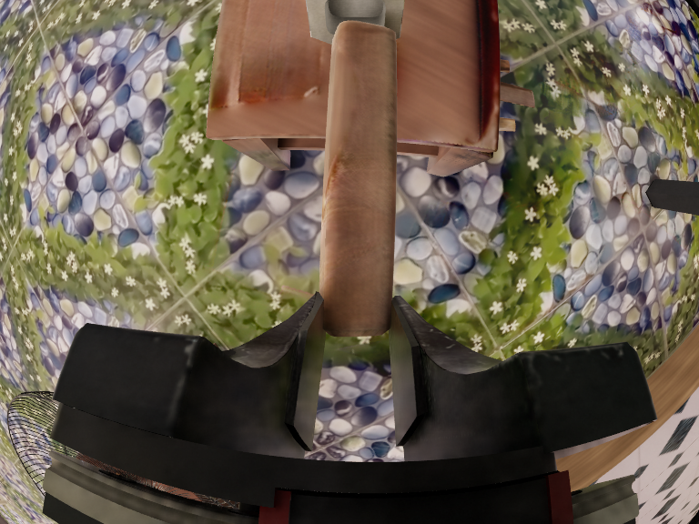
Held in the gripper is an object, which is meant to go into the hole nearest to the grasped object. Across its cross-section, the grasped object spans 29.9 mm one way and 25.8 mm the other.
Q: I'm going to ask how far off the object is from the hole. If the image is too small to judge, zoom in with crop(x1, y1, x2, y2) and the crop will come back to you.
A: crop(180, 0, 500, 320)
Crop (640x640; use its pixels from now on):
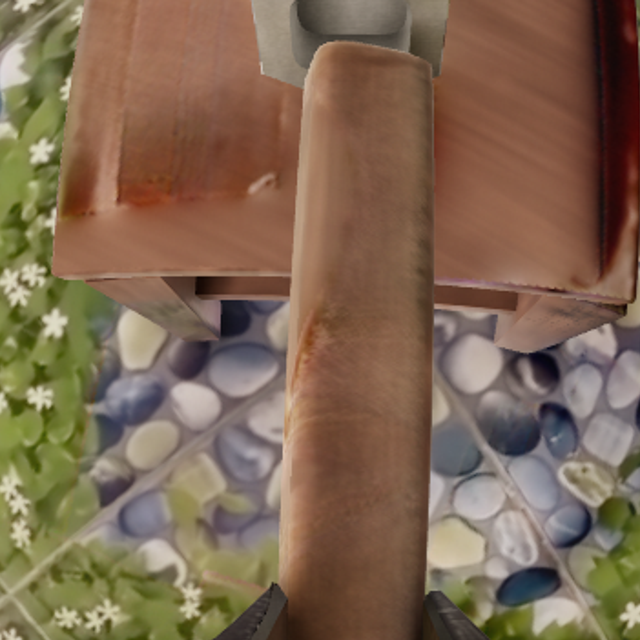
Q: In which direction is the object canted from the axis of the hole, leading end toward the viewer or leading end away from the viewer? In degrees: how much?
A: toward, 13°
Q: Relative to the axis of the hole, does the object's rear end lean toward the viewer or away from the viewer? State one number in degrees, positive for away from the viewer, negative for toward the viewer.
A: 13
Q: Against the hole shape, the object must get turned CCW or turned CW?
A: CCW
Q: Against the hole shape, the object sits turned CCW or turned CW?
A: CW
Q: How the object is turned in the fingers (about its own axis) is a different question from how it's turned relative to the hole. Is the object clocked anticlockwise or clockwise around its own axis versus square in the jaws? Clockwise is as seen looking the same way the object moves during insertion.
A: clockwise
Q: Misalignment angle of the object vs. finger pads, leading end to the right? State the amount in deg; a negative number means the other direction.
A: 0
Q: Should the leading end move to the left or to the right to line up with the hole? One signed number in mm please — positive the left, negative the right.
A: 4.4
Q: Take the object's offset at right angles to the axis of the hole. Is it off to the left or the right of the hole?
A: right
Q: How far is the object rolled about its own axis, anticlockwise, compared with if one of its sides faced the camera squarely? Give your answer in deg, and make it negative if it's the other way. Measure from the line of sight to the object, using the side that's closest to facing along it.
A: -16
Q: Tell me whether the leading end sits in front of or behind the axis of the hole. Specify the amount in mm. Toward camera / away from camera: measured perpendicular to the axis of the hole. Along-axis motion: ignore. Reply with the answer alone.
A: behind, 6.0 mm
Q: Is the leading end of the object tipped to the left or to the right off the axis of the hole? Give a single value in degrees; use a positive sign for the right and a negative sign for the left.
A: 0
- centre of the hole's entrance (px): [350, 34]
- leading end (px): [366, 69]
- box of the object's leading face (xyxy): [306, 32, 432, 102]
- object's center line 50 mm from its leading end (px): [362, 232]
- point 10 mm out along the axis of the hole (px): [349, 55]
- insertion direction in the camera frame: [0.03, -0.98, 0.22]
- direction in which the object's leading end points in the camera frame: [0.03, -1.00, -0.01]
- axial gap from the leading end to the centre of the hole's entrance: 8.4 mm
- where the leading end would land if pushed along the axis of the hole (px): [367, 51]
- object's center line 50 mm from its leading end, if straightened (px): [365, 206]
